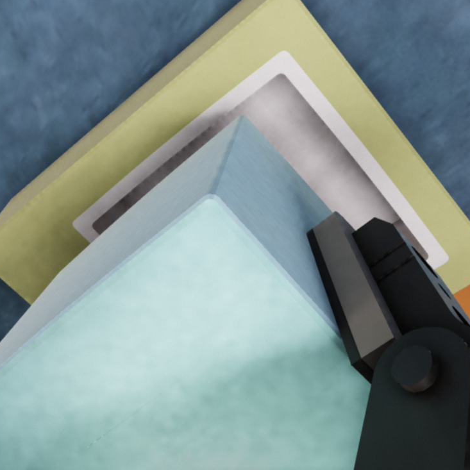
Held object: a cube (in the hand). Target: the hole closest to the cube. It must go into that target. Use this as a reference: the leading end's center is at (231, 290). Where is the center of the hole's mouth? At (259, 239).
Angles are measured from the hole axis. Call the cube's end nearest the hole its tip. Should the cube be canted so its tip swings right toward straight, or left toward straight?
Left
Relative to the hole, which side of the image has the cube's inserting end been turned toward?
Right
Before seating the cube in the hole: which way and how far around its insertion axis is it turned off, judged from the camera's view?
counterclockwise 2°
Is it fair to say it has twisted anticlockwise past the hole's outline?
Yes
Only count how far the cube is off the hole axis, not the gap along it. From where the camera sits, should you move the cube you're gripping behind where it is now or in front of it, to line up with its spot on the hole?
In front
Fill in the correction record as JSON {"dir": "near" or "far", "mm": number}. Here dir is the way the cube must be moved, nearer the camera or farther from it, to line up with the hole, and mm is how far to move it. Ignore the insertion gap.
{"dir": "near", "mm": 5}
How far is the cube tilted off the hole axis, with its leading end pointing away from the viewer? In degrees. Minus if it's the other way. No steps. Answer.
8
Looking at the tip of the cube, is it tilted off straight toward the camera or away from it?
Away
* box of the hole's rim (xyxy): [87, 69, 433, 373]
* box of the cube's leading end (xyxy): [56, 109, 422, 442]
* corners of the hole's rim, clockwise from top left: (87, 224), (281, 69), (433, 255), (241, 373)
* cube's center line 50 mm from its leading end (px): (213, 416)
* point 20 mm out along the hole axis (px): (264, 278)
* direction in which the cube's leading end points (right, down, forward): [0.15, -0.26, 0.96]
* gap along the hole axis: 17 mm
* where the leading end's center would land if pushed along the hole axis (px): (230, 257)
